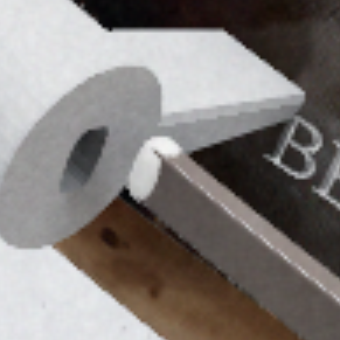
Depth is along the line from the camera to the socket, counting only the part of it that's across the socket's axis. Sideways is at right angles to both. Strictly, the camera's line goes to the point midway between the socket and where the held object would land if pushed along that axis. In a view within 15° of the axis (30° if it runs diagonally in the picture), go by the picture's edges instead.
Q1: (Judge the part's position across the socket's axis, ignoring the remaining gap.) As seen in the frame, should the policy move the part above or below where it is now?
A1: Below

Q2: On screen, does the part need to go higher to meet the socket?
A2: No

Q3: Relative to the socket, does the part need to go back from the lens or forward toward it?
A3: Back from the lens, 2.5 mm.

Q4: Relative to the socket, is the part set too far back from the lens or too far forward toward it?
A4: Too far forward toward the lens, 2.5 mm.
